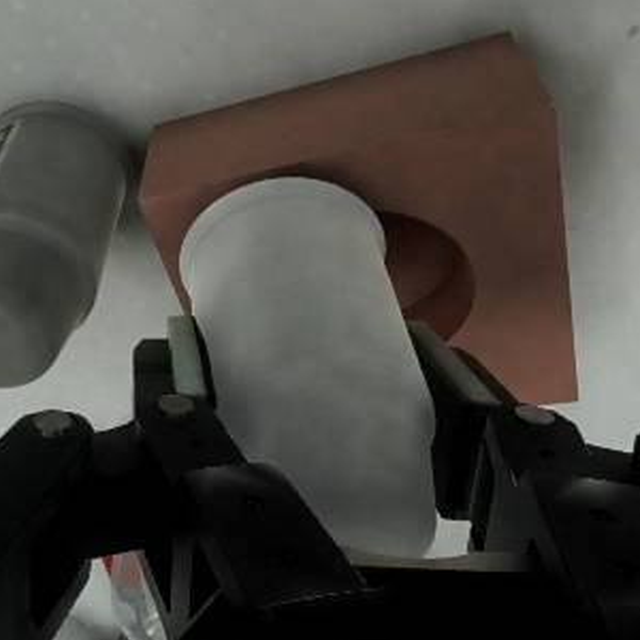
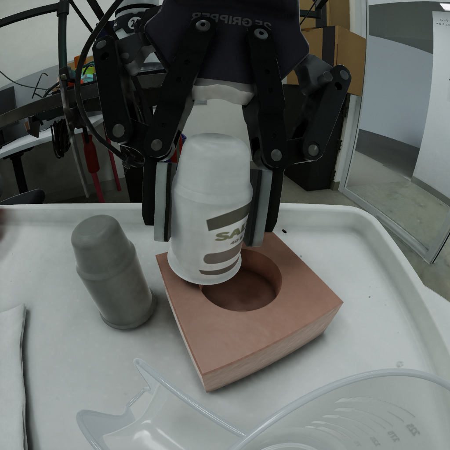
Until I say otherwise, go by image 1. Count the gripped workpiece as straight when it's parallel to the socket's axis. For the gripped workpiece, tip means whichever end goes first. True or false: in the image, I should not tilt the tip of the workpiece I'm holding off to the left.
True
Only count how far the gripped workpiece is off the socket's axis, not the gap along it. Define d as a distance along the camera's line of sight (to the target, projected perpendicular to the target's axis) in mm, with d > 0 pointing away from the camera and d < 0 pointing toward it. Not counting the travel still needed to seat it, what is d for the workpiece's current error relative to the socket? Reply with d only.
-17.1
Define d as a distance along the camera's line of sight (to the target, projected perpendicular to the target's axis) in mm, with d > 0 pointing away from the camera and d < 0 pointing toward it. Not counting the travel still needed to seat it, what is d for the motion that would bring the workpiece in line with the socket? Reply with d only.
17.1
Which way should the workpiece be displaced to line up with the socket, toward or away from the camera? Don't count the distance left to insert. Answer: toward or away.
away
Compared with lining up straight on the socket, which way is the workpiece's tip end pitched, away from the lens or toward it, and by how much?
Toward the lens, 3.0°
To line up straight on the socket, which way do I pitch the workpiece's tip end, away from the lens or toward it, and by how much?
Away from the lens, 3.0°
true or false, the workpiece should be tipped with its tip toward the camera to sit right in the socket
false
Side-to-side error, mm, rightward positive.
-17.1 mm
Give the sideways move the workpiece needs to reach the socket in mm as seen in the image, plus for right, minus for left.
+17.1 mm
